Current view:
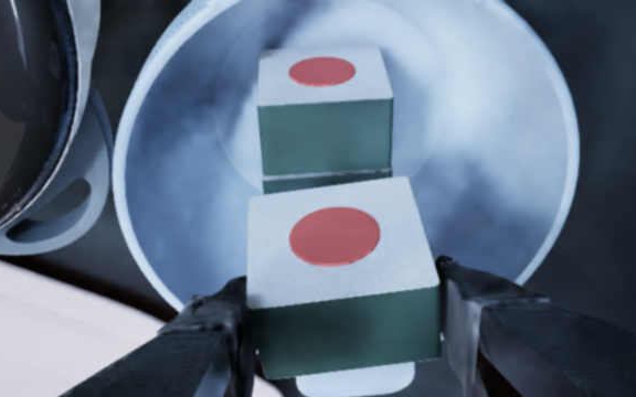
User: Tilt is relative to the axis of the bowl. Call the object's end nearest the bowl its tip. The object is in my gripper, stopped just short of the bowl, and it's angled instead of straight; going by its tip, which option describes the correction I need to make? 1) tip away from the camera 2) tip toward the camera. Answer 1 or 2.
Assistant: 1
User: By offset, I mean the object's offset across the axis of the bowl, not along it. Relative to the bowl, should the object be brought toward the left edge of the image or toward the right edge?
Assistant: It should be brought toward the right edge.
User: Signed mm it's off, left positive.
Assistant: 5 mm
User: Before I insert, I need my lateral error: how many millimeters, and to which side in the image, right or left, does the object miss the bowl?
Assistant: 5 mm, left
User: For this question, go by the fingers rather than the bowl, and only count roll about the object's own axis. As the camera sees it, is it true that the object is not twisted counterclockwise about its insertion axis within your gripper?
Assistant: No
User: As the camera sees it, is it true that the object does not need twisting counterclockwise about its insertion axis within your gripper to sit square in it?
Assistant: Yes
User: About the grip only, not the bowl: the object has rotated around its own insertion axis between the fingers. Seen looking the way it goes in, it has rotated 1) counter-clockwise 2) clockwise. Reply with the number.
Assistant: 1
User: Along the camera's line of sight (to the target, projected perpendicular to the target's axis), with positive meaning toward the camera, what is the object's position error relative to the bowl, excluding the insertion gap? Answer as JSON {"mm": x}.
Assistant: {"mm": 7}
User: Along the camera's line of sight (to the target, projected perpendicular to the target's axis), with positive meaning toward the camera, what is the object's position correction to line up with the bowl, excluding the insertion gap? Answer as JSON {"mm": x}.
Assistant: {"mm": -7}
